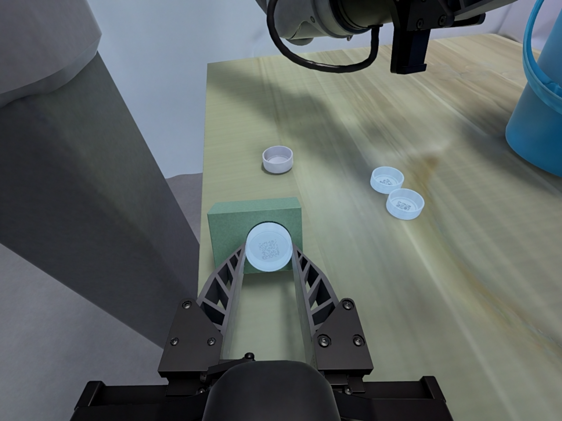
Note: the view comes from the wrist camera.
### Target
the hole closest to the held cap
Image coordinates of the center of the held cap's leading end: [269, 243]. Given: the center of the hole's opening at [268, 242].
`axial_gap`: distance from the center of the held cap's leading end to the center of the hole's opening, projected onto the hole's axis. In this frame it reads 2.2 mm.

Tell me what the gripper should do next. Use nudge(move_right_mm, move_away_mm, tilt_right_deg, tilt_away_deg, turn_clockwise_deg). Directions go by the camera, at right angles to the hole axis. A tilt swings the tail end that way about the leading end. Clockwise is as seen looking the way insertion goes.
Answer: nudge(-0.1, -0.1, 0, 1, 0)
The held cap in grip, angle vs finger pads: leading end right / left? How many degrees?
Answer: 0.1 degrees left
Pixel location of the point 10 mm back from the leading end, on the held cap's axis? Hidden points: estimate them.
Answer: [268, 249]
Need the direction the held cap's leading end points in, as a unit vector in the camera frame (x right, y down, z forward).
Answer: [-0.04, -0.28, 0.96]
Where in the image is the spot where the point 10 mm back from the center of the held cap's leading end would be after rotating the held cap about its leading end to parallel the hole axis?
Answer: [269, 249]
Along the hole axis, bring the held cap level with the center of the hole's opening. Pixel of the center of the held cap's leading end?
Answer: [269, 242]
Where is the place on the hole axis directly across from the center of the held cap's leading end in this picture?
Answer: [268, 243]
